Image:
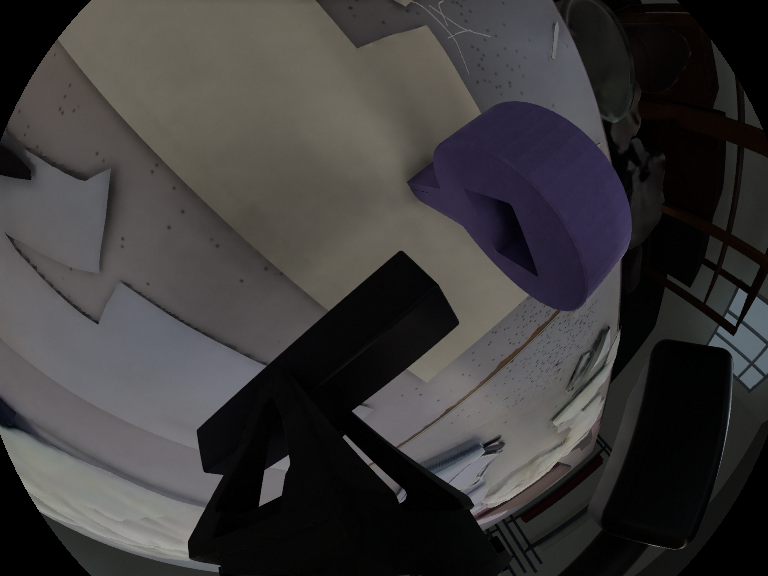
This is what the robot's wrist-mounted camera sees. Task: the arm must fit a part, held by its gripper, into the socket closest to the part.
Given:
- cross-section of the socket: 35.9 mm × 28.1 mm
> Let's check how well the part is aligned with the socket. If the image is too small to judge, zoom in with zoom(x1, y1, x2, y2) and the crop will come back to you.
zoom(230, 40, 690, 500)
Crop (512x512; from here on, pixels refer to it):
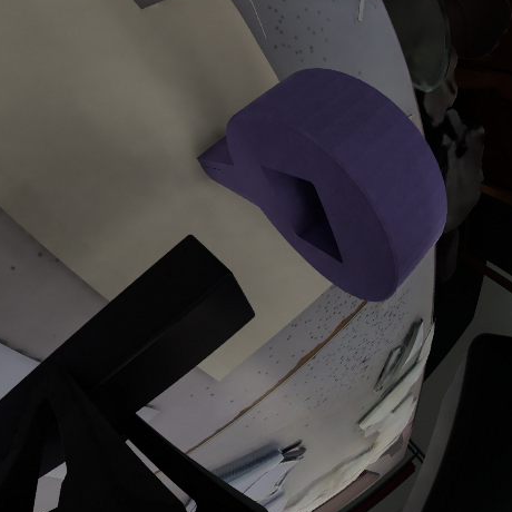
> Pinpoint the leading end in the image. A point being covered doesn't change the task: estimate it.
x=225, y=275
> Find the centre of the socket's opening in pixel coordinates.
x=303, y=214
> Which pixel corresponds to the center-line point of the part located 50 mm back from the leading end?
x=126, y=358
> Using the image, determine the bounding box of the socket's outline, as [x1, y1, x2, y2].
[259, 164, 344, 264]
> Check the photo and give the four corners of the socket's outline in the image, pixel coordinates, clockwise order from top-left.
x=259, y=164, x=313, y=182, x=344, y=264, x=296, y=235
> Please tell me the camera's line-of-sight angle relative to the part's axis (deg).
83.6°
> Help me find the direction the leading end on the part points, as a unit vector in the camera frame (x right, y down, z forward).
[0.76, -0.65, -0.02]
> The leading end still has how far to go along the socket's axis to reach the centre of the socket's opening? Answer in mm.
34 mm
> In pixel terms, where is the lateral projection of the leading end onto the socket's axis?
x=231, y=277
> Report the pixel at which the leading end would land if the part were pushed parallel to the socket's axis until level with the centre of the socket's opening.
x=289, y=219
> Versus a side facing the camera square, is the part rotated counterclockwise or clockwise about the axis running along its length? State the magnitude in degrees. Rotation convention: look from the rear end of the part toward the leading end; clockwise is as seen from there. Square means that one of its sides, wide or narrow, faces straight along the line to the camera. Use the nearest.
counterclockwise, 35.5°
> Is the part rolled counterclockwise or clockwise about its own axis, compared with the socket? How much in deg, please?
clockwise, 15.1°
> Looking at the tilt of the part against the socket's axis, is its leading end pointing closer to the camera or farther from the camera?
farther
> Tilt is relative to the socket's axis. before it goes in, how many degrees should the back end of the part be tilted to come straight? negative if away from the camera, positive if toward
-3.2°
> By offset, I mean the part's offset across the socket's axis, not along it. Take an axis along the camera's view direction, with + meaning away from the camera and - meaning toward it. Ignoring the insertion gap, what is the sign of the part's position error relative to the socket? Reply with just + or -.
+
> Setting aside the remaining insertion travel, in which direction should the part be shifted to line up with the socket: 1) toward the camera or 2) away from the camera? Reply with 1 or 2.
1
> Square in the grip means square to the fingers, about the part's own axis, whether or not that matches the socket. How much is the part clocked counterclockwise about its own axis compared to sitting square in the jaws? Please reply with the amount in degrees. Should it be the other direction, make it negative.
-13.1
